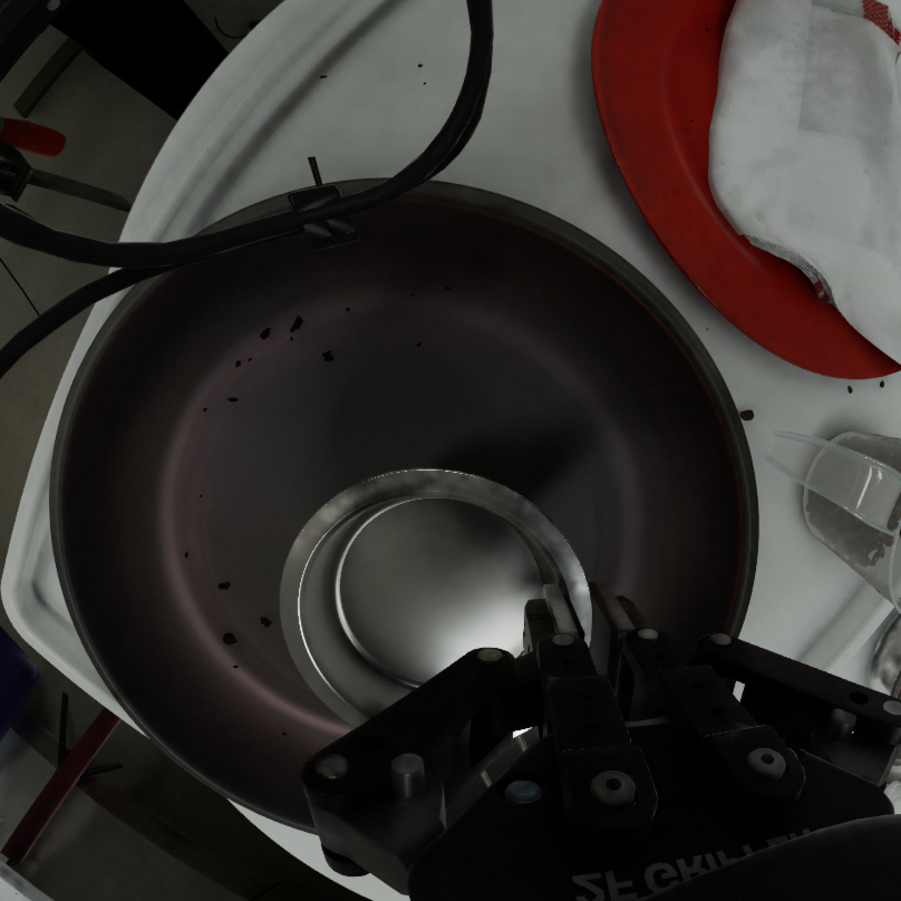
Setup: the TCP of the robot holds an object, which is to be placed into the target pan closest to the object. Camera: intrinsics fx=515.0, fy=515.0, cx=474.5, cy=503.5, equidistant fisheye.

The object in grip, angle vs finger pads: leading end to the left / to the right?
right

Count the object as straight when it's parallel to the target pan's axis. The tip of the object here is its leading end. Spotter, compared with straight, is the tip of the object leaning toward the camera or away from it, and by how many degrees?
Away from the camera, 4°

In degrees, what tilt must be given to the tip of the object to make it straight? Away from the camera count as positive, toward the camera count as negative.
-4°

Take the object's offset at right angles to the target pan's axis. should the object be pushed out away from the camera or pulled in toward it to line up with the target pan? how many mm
pushed out away from the camera, 14.5 mm

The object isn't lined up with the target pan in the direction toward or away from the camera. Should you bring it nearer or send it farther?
Farther
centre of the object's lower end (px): (439, 598)
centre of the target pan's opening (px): (377, 613)
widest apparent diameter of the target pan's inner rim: 694 px
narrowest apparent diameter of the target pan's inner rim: 642 px
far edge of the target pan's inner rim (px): (354, 839)
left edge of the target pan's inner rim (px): (58, 541)
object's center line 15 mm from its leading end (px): (434, 616)
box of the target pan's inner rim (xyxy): [57, 194, 747, 843]
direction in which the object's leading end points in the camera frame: [0.05, -0.23, 0.97]
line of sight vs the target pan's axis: 31°
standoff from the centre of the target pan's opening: 6.3 mm
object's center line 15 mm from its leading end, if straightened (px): (438, 619)
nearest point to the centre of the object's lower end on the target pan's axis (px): (375, 622)
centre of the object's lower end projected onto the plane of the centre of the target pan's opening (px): (440, 589)
